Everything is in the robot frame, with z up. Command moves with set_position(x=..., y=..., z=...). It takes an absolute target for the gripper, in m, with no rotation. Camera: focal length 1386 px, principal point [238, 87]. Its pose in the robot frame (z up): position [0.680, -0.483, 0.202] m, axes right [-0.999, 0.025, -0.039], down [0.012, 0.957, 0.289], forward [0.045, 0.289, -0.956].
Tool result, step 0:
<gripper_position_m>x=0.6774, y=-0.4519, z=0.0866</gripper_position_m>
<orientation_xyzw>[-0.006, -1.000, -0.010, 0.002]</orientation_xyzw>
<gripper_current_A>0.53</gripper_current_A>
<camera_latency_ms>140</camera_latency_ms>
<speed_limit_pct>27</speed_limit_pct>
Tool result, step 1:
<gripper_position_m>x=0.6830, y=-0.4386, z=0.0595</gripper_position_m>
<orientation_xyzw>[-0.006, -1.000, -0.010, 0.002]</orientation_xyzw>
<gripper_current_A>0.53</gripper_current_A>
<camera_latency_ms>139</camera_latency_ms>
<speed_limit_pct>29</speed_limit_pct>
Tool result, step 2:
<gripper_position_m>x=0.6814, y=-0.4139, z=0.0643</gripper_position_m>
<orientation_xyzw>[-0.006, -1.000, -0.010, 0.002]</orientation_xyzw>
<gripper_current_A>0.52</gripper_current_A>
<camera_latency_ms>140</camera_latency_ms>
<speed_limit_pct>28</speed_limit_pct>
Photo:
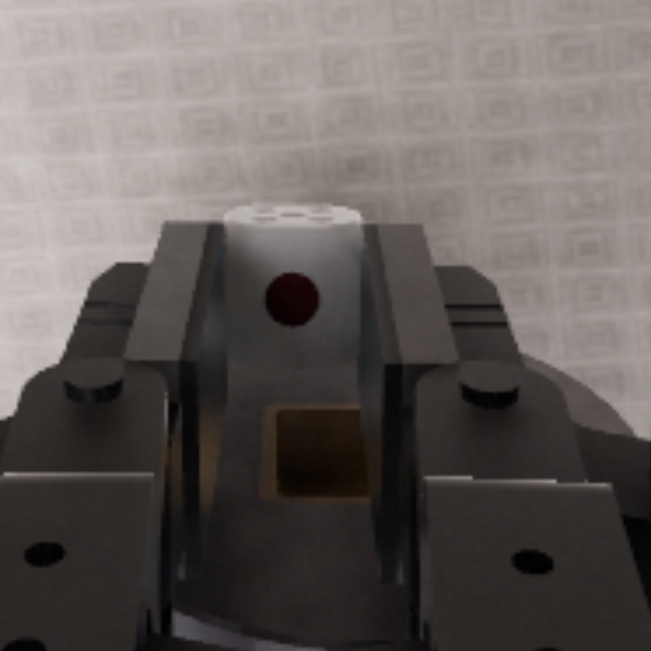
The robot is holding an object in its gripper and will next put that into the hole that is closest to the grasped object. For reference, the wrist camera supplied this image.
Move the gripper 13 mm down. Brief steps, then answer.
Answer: Now at x=0.6814, y=-0.4139, z=0.0643
Move by x=0.0000, y=0.0000, z=-0.0130
x: 0.6814 + 0.0000 = 0.6814
y: -0.4139 + 0.0000 = -0.4139
z: 0.0643 - 0.0130 = 0.0513
So: set_position(x=0.6814, y=-0.4139, z=0.0513)
